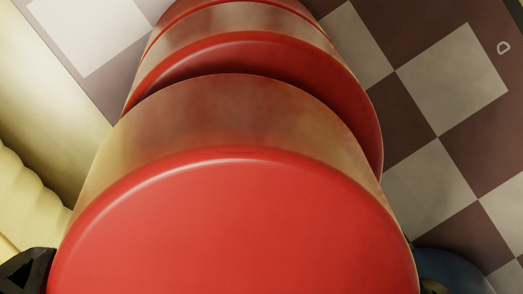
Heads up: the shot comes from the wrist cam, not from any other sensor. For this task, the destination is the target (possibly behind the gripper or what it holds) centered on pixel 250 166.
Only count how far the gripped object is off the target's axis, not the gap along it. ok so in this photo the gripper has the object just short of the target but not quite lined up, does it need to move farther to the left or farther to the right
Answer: farther to the right

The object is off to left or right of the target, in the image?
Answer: Left

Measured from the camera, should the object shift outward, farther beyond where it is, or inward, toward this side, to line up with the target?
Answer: Inward

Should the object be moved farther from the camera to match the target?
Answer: No
